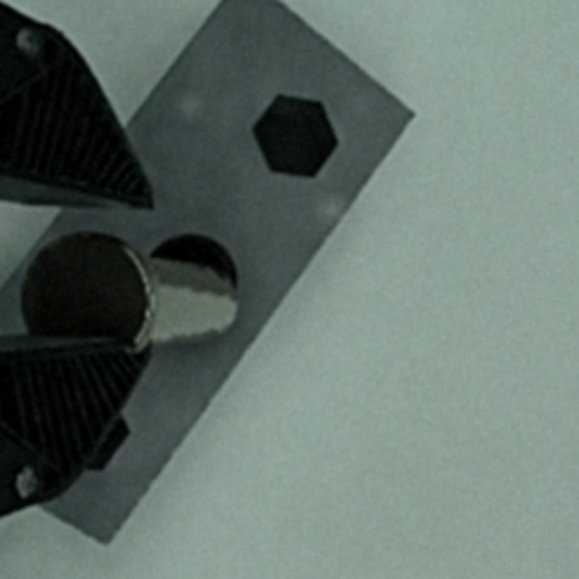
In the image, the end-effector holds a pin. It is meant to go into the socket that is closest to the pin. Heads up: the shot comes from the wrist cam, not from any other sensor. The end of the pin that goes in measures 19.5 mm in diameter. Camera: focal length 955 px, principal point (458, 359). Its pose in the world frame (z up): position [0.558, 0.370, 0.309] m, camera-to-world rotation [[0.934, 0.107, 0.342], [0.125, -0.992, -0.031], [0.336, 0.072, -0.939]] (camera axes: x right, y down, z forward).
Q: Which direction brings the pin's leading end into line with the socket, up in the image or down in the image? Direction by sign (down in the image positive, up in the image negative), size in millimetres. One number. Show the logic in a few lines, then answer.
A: Leading end at (200, 302), socket at (191, 279)
Gap along the axis ≈ 9.1 mm
Pushed straight in, it lands at (197, 301)
Its miss has a component of 22.2 px down in the image
Scale that way ≈ 3.78 px/mm
Offset = 22.2 / 3.78 = 5.9 mm
So: -5.9
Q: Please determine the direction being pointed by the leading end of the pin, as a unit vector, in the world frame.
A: [0.40, 0.04, -0.92]
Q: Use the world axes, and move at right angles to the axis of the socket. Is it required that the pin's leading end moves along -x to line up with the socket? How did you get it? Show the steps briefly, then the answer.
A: Move right ≈ -1.5 mm, along [0.99, 0.13, 0.00]
Move down in the image ≈ -5.9 mm, along [0.13, -0.99, 0.00]
x: -1.5 × 0.99 + -5.9 × 0.13 = -2.3 mm
So: Yes
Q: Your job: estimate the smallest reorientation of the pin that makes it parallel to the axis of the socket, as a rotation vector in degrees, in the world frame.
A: [-2, 24, 0]
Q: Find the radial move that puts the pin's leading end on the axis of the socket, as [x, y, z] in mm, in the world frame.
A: [-2.2, 5.6, 0.0]
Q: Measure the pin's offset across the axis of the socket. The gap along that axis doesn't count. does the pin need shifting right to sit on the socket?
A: no
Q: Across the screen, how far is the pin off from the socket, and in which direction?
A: 1.5 mm to the right
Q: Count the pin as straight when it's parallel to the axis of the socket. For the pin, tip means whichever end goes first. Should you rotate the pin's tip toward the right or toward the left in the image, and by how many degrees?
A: Toward the left, 24°
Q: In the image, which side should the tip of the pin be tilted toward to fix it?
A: Left
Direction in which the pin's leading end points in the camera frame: [0.07, -0.06, 1.00]
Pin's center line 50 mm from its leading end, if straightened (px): (220, 305)
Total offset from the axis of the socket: 6.0 mm
